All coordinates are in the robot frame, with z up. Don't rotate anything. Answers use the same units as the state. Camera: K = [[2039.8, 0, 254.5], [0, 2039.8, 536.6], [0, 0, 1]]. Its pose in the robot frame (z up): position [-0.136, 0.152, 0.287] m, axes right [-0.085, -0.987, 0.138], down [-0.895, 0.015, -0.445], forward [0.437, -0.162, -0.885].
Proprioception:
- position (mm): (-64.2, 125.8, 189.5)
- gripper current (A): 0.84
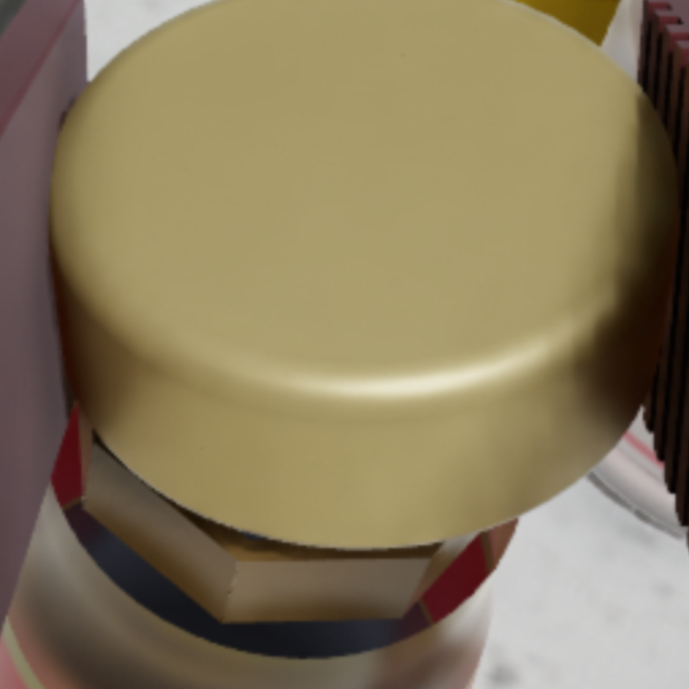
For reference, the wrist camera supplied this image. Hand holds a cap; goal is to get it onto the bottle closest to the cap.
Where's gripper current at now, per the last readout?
0.84 A

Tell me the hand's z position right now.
189.5 mm
